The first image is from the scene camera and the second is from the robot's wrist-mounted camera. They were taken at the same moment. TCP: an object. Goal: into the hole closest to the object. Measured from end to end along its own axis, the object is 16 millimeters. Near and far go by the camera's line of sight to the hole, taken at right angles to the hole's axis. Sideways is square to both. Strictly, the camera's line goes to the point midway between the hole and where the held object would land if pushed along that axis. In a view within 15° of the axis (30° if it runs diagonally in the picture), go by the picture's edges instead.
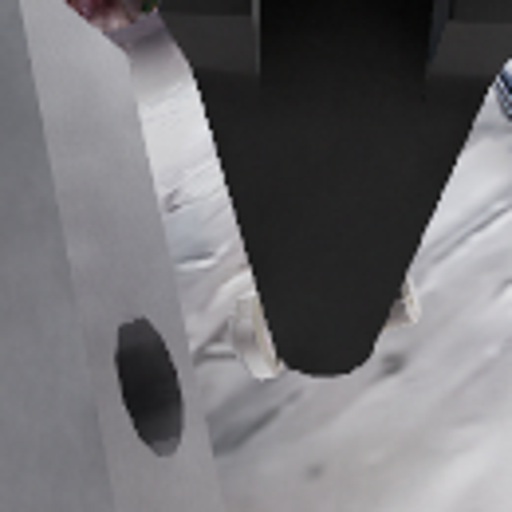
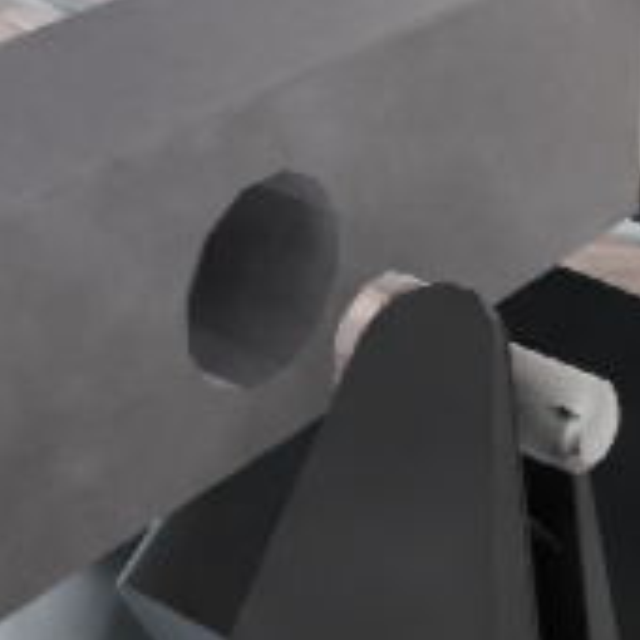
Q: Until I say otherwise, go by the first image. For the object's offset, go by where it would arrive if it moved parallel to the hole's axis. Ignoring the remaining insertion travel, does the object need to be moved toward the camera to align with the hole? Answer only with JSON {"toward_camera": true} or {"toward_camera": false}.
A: {"toward_camera": true}
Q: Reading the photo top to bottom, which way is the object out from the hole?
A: Toward the top
